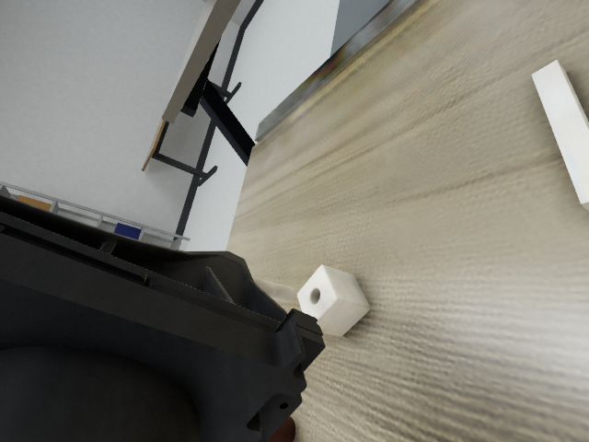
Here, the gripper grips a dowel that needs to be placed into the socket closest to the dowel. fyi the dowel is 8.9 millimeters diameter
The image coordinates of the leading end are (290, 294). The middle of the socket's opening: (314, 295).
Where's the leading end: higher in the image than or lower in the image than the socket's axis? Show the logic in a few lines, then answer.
Leading end at (290, 294), socket at (314, 295)
Gap along the axis ≈ 15.5 mm
Pushed straight in, it lands at (310, 299)
Its miss has a component of 4.7 px toward the bottom of the picture
Scale that way ≈ 1.66 px/mm
Offset = 4.7 / 1.66 = 2.8 mm
So: Lower
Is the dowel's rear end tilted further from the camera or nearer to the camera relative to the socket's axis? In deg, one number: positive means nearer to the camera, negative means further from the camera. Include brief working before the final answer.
If it were straight, the dowel would be seen about 58° from end-on
It's seen about 47° from end-on
Its rear end leans 58 - 47 = 11° nearer to the camera, so its leading end points further from the camera
So: +11
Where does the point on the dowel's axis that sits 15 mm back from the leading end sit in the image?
(271, 290)
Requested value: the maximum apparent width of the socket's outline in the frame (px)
17
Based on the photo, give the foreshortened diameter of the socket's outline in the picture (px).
10
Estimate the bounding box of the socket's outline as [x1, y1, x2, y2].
[309, 287, 319, 304]
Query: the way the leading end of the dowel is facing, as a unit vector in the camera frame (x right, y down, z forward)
[0.70, 0.32, 0.64]
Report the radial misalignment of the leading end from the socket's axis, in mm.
3.9
